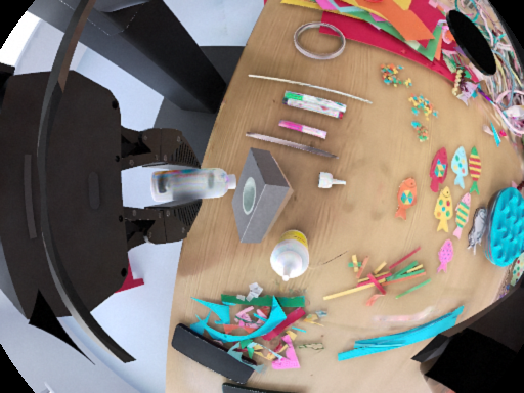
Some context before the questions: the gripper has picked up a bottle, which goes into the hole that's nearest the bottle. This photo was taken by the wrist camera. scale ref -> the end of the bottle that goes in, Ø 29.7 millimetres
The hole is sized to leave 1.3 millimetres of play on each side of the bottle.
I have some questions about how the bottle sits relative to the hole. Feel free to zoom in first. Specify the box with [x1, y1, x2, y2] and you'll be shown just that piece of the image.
[140, 110, 300, 270]
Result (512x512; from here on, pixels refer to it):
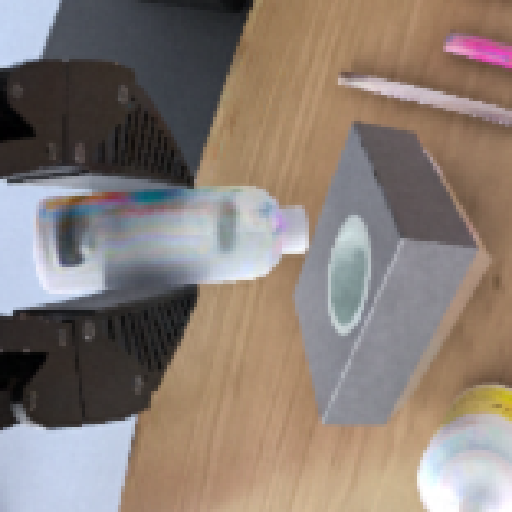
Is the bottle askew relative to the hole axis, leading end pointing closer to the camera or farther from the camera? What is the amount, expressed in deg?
3° closer
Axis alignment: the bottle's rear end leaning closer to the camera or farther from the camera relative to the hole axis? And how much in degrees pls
3° farther
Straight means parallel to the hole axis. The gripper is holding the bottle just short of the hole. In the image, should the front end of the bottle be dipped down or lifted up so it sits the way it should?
down
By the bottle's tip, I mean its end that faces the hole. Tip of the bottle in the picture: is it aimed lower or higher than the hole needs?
higher
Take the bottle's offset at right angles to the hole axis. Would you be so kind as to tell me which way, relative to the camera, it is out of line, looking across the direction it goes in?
Away from the camera
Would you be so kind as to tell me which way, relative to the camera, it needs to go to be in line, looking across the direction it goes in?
Toward the camera
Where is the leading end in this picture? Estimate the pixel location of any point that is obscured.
(302, 229)
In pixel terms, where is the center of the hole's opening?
(347, 274)
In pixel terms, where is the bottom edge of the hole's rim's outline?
(341, 324)
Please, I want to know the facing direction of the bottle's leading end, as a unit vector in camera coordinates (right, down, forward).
[0.94, -0.07, 0.34]
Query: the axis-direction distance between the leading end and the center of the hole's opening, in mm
12.7
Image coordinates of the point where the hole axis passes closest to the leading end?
(309, 271)
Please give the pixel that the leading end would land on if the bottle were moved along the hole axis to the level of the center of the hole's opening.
(338, 234)
